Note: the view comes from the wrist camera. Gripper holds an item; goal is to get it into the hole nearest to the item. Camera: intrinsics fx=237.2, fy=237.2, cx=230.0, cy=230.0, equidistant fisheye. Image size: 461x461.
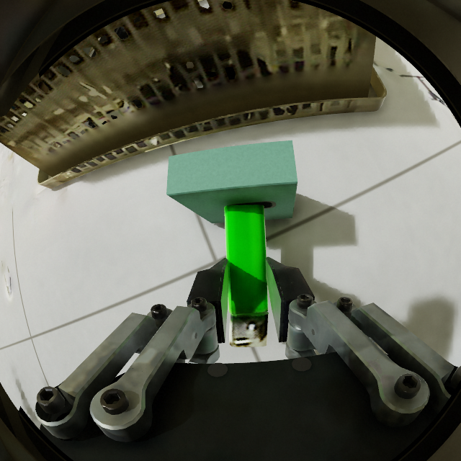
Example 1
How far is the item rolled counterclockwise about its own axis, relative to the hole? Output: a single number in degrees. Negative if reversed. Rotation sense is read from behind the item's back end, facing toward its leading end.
-17.8
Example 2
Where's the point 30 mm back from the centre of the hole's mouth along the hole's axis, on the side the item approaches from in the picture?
(253, 254)
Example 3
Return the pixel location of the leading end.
(244, 206)
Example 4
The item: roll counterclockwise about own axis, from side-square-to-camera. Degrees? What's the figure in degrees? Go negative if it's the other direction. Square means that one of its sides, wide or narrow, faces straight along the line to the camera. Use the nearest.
-8.8
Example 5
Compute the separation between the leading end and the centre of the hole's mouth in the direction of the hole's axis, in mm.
2 mm
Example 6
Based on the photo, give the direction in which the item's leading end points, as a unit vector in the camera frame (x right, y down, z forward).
[-0.03, -1.00, 0.07]
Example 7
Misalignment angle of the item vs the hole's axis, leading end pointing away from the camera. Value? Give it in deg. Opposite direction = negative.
-5.7
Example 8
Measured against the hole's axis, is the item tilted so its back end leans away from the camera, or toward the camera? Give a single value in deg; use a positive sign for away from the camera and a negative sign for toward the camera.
5.7
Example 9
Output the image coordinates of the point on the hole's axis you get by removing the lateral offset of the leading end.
(252, 209)
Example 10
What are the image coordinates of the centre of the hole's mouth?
(251, 206)
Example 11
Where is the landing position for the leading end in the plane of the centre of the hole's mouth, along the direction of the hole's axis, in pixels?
(244, 203)
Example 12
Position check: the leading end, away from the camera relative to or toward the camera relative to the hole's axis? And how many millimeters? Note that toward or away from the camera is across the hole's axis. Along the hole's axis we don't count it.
Can't tell exactly from this view: probably between 10 mm toward and 0 mm. A closer look or another angle would help.
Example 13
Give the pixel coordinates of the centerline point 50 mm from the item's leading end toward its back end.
(246, 291)
